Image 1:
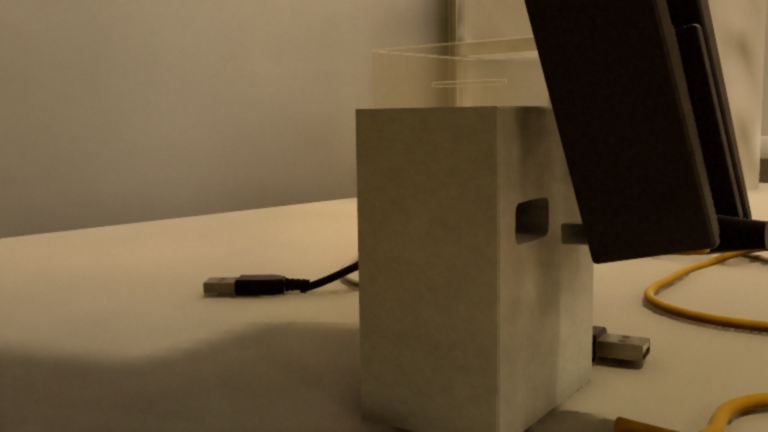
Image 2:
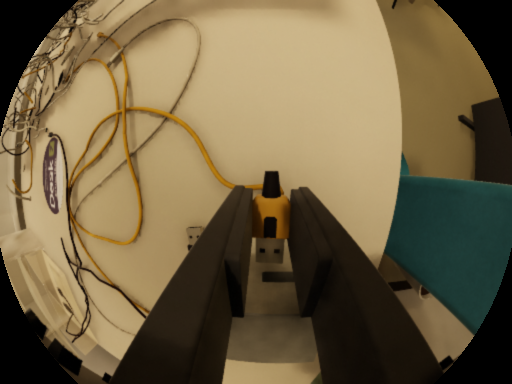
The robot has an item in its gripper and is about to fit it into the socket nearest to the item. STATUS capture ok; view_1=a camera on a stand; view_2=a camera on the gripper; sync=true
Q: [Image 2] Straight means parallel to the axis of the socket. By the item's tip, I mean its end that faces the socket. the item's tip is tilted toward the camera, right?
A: no
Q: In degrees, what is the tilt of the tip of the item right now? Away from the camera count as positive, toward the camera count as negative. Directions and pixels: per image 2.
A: +3.0°
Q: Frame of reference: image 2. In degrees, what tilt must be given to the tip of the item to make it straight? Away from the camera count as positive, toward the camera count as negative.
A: -3.0°
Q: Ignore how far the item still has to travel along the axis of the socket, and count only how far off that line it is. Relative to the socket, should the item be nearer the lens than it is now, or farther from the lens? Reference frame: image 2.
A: Nearer
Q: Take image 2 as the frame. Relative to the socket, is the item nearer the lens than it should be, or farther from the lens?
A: Farther
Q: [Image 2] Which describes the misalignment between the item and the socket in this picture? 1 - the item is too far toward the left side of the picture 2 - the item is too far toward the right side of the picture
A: 1
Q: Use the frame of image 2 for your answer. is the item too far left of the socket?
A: yes
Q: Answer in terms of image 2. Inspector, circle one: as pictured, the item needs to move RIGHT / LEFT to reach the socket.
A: Right
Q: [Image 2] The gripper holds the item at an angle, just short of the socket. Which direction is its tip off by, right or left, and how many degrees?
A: Left, 1.8 degrees
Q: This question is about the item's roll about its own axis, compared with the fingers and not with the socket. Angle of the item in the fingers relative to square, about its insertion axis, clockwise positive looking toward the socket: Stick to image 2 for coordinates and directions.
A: +5.5°
